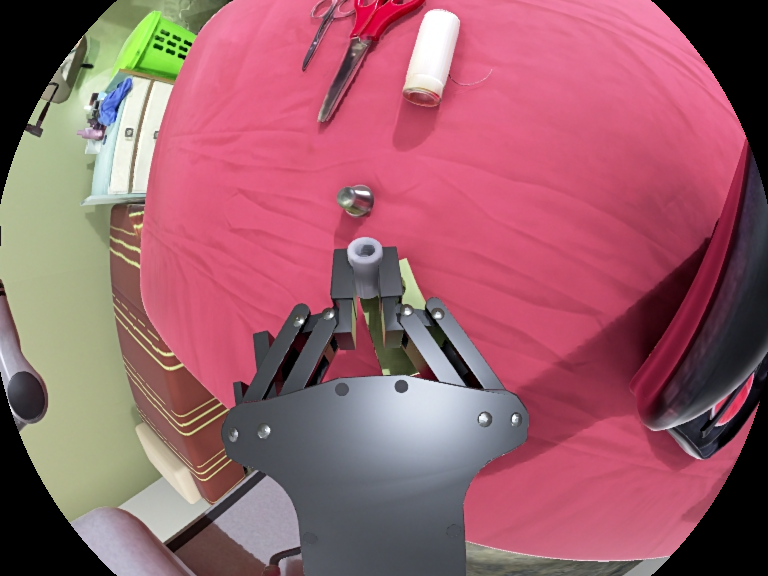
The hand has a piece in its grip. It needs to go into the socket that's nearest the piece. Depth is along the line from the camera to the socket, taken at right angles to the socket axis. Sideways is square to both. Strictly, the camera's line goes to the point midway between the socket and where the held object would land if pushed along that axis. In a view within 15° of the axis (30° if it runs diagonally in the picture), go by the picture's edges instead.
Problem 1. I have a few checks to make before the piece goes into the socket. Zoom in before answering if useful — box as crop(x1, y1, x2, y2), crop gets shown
crop(290, 220, 430, 360)
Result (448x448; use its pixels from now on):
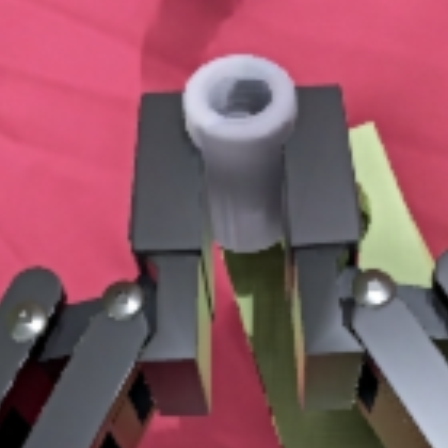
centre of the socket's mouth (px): (321, 214)
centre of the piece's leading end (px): (246, 214)
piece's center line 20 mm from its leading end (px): (240, 119)
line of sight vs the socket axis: 20 deg
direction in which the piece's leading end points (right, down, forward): [-0.02, 0.53, 0.85]
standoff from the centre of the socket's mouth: 4.8 mm
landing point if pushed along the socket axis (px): (254, 225)
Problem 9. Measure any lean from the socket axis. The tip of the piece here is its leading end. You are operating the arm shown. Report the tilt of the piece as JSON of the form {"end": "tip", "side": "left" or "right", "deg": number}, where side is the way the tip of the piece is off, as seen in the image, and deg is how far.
{"end": "tip", "side": "left", "deg": 15}
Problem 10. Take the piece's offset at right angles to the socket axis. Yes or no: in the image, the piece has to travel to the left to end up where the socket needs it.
No
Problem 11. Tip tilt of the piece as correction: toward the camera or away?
As correction, the tip should be tilted 7° away from the camera.
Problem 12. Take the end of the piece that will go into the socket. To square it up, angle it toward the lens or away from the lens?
Away from the lens
